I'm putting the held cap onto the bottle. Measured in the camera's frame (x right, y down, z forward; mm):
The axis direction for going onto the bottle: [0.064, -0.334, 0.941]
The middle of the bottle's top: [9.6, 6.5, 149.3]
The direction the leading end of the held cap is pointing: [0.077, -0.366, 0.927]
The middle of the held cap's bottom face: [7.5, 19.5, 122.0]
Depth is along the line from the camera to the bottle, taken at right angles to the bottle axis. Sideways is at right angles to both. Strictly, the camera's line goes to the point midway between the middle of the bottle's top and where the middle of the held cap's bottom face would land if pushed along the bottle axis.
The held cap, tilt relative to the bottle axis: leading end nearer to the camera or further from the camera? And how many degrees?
nearer, 2.0 degrees

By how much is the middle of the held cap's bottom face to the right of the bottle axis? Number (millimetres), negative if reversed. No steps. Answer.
0

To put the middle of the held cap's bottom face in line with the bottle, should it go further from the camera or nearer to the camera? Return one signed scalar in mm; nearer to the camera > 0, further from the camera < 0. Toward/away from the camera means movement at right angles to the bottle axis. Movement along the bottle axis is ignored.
+3

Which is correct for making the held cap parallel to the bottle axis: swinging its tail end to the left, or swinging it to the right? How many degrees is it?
right, 0.8 degrees
